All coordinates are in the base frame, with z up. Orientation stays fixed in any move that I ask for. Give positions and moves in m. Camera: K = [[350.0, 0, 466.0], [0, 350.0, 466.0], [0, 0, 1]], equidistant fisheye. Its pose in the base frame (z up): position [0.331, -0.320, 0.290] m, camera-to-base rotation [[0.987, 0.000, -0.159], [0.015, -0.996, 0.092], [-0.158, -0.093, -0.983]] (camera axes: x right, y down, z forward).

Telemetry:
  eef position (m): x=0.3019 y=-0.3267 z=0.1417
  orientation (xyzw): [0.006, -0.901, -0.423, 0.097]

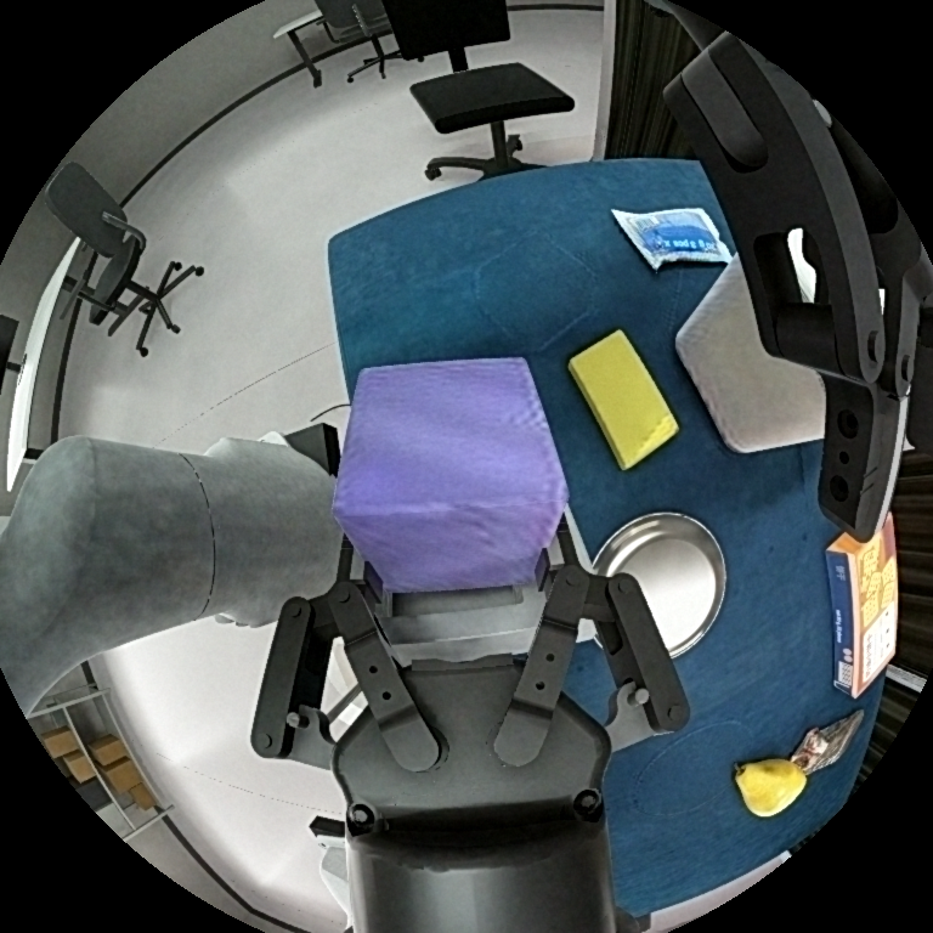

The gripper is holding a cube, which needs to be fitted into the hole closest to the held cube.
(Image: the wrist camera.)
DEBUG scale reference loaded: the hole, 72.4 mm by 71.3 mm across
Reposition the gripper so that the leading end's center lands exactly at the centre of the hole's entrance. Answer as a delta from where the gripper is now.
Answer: x=-0.0069 y=-0.0166 z=-0.0112
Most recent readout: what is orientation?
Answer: [0.006, -0.901, -0.423, 0.097]
